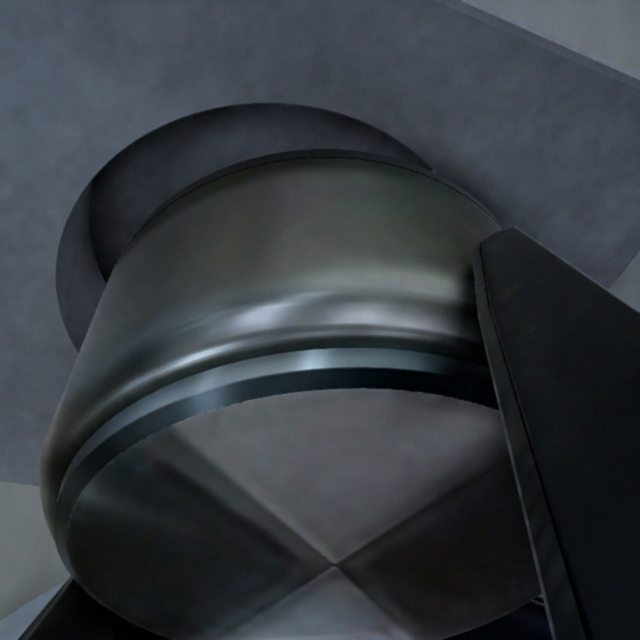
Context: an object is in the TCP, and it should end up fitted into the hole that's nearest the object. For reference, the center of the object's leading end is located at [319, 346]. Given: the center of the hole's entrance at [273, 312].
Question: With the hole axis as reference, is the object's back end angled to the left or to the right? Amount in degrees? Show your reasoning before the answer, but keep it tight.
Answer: Leading end at [319, 346]
30 mm back along its center line: [330, 503]
If it were straight, that would be at [340, 496]
The difference has a component of 10.0 px to the left
At about 7.71 px/mm, that's 10.0 / 7.71 = 1.3 mm
Its back end leans asin(1.3 / 30) = 2° that way, so its leading end points to the right
=> Left, 2°

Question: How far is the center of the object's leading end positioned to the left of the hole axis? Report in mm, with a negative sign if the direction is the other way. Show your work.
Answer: Leading end at [319, 346], hole at [273, 312]
Gap along the axis ≈ 6.4 mm
Pushed straight in, it lands at [316, 323]
Its miss has a component of 41.3 px to the right
Scale that way ≈ 5.63 px/mm
Offset = 41.3 / 5.63 = 7.3 mm
=> -7.3

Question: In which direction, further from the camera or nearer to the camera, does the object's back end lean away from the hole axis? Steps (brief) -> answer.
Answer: Leading end at [319, 346]
30 mm back along its center line: [330, 503]
If it were straight, that would be at [340, 496]
The difference has a component of 6.1 px further from the camera
At about 4.57 px/mm, that's 6.1 / 4.57 = 1.3 mm
Its back end leans asin(1.3 / 30) = 2° that way, so its leading end points nearer to the camera
=> Further

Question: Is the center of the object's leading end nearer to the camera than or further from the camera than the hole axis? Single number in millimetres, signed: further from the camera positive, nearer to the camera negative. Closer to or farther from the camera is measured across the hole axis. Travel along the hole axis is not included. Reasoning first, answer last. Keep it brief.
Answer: Leading end at [319, 346], hole at [273, 312]
Gap along the axis ≈ 6.4 mm
Pushed straight in, it lands at [316, 323]
Its miss has a component of 15.3 px further from the camera
Scale that way ≈ 4.47 px/mm
Offset = 15.3 / 4.47 = 3.4 mm
=> +3.4

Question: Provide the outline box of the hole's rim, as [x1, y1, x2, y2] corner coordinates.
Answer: [55, 102, 475, 446]

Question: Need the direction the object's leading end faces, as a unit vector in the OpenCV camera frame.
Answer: [-0.05, -0.65, 0.76]

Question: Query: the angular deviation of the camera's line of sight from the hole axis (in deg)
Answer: 37°
